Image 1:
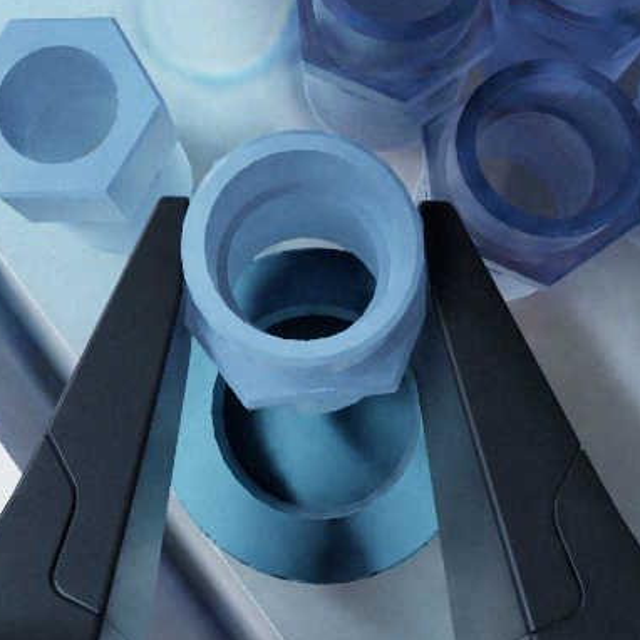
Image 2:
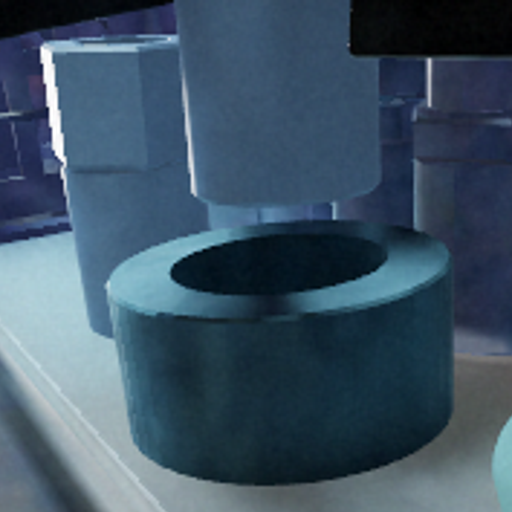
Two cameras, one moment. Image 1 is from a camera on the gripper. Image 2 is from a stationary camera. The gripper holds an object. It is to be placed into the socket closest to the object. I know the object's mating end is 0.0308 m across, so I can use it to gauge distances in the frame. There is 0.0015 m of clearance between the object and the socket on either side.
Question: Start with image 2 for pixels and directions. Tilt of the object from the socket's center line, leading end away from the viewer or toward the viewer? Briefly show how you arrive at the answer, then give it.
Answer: If it were straight, the object would be seen about 79° from end-on
It's seen about 81° from end-on
Its rear end leans 81 - 79 = 2° away from the viewer, so its leading end points toward the viewer
Answer: toward
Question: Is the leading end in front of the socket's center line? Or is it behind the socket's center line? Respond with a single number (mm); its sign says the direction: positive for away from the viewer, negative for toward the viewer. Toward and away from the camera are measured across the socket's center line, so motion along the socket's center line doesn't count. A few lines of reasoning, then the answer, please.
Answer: Leading end at (286, 190), socket at (278, 261)
Gap along the axis ≈ 7.9 mm
Pushed straight in, it lands at (290, 237)
Its miss has a component of 23.1 px away from the viewer
Scale that way ≈ 1.6 px/mm
Offset = 23.1 / 1.6 = 14.4 mm
Answer: 14.4
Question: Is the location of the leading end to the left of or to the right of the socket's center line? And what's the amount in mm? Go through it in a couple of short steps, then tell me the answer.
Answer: Leading end at (286, 190), socket at (278, 261)
Gap along the axis ≈ 7.9 mm
Pushed straight in, it lands at (290, 237)
Its miss has a component of 13.8 px to the right
Scale that way ≈ 6.18 px/mm
Offset = 13.8 / 6.18 = 2.2 mm
Answer: right, 2.2 mm
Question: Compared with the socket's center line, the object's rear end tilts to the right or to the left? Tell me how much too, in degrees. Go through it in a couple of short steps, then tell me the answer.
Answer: Leading end at (286, 190)
20 mm back along its center line: (279, 61)
If it were straight, that would be at (276, 61)
The difference has a component of 3.0 px to the right
At about 6.39 px/mm, that's 3.0 / 6.39 = 0.5 mm
Its rear end leans asin(0.5 / 20) = 1° that way, so its leading end points to the left
Answer: right, 1 degree
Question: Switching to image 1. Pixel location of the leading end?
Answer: (306, 314)
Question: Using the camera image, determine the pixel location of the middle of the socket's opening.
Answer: (314, 408)
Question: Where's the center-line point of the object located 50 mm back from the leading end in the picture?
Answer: (301, 252)
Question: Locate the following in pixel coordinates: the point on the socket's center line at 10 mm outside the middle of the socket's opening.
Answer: (313, 408)
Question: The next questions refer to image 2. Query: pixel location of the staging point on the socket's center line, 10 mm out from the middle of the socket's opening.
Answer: (272, 196)
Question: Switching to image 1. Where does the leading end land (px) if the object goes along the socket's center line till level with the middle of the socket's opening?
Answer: (307, 318)
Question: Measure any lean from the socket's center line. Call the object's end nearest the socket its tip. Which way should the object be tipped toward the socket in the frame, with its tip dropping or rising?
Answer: rising
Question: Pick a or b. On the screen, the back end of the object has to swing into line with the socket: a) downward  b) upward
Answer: a
